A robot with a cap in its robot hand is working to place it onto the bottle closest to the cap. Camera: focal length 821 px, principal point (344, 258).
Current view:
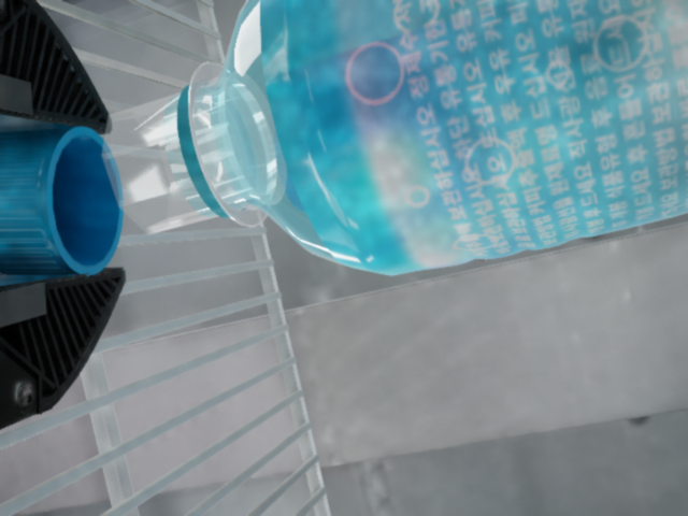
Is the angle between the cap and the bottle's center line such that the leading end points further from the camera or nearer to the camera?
further

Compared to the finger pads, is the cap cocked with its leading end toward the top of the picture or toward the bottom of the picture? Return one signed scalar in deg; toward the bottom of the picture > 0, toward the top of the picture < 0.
0

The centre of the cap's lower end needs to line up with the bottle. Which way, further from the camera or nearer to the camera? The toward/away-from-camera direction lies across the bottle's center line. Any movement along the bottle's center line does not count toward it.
nearer

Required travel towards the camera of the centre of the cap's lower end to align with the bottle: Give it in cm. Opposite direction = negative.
0.5

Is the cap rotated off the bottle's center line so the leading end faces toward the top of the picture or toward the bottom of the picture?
down

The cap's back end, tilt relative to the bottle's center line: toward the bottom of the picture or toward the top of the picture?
up

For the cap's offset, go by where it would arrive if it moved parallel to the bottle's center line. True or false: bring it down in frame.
False

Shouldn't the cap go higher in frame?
Yes

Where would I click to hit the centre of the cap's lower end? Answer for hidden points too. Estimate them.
(88, 201)

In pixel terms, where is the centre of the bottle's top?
(140, 172)

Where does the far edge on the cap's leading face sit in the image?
(122, 190)

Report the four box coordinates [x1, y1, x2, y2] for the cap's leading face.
[47, 125, 123, 275]

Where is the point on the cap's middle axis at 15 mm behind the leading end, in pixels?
(25, 203)

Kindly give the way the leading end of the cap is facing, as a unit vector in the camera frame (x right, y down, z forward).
[0.98, -0.02, -0.20]

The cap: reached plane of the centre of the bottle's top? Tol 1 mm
no

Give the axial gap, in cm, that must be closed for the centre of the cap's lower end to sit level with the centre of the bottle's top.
1.6 cm

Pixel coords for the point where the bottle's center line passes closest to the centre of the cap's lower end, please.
(72, 191)

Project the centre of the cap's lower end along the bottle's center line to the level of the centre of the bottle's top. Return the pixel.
(155, 182)
